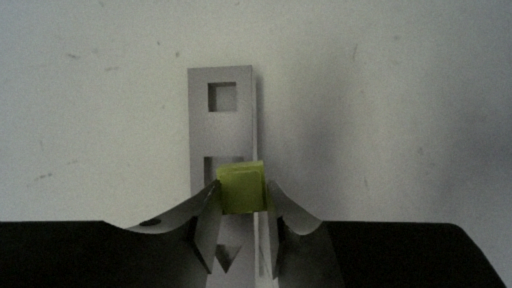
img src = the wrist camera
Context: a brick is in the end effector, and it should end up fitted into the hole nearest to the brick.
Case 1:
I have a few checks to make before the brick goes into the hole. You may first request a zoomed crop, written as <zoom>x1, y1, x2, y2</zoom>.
<zoom>180, 120, 330, 270</zoom>
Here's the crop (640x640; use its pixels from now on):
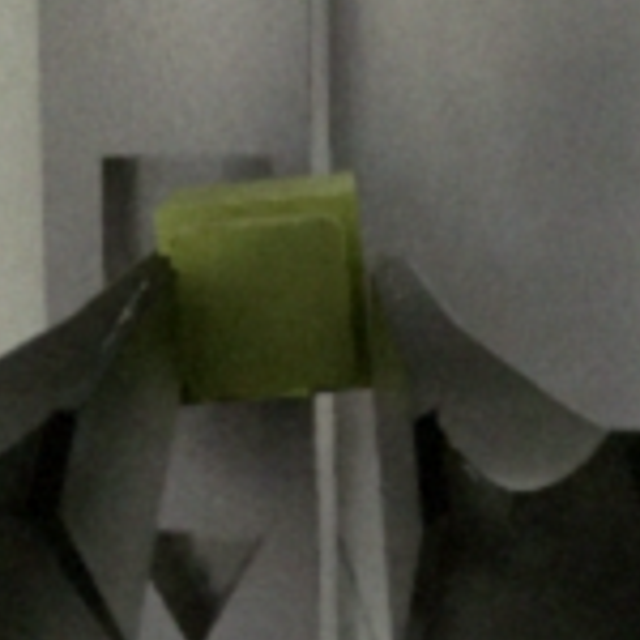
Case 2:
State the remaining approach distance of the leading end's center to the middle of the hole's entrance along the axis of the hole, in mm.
Unclear at this size: roughly 0 to 10 mm. A closer look would help.
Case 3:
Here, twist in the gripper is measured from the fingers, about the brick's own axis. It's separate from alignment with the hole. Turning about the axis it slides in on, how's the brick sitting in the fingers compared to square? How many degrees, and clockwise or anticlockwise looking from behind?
5 degrees anticlockwise
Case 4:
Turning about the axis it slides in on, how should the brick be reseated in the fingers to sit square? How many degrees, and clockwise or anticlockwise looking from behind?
5 degrees clockwise
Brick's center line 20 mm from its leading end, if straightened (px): [251, 296]
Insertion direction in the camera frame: [0.10, -0.03, 0.99]
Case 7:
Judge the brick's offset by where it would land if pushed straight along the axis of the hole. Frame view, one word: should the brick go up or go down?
up
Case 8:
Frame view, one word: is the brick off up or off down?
down
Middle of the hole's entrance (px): [187, 242]
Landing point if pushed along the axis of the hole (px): [277, 259]
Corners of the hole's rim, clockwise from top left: [100, 155], [272, 154], [275, 329], [104, 327]
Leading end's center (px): [271, 268]
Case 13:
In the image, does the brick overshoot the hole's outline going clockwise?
No.
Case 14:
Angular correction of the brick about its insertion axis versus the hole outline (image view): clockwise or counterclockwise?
clockwise
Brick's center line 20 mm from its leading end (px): [264, 302]
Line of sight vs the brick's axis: 16 deg
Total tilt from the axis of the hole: 7 deg
